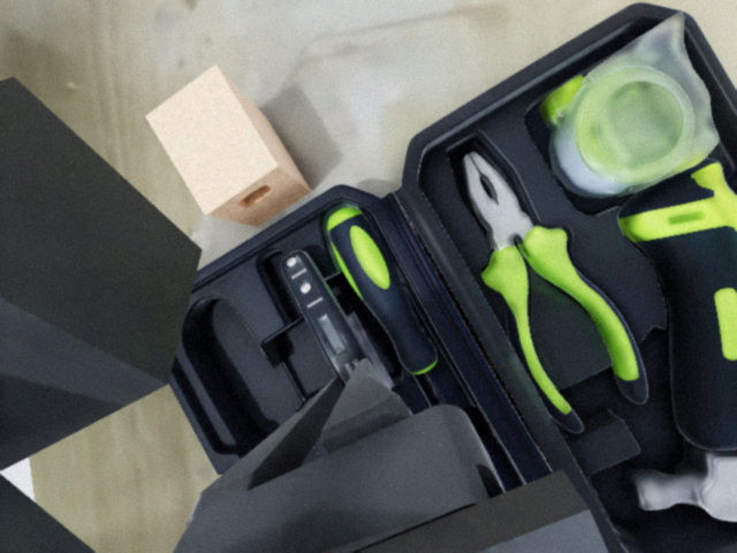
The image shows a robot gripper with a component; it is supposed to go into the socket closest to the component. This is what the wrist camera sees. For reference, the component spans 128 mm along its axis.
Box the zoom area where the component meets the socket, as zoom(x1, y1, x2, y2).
zoom(190, 130, 420, 360)
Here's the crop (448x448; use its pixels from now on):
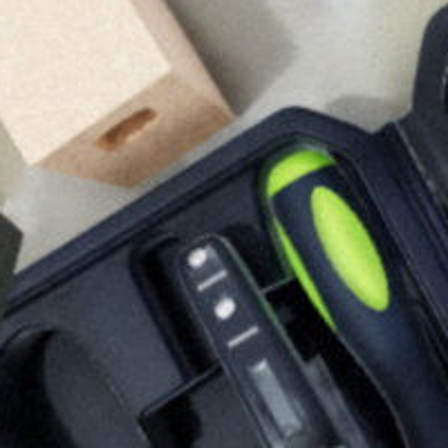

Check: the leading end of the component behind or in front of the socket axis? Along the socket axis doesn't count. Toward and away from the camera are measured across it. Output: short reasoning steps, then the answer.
Leading end at (196, 243), socket at (128, 130)
Gap along the axis ≈ 32.9 mm
Pushed straight in, it lands at (130, 134)
Its miss has a component of 5.5 px away from the viewer
Scale that way ≈ 1.5 px/mm
Offset = 5.5 / 1.5 = 3.7 mm
Answer: behind

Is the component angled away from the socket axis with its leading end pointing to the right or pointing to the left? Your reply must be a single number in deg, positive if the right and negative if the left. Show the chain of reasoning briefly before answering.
Leading end at (196, 243)
50 mm back along its center line: (291, 414)
If it were straight, that would be at (297, 409)
The difference has a component of 7.9 px to the left
At about 4.03 px/mm, that's 7.9 / 4.03 = 2.0 mm
Its rear end leans asin(2.0 / 50) = 2° that way, so its leading end points to the right
Answer: 2

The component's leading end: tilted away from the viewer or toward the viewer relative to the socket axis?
away
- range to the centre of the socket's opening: 17.9 cm
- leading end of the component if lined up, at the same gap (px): (195, 240)
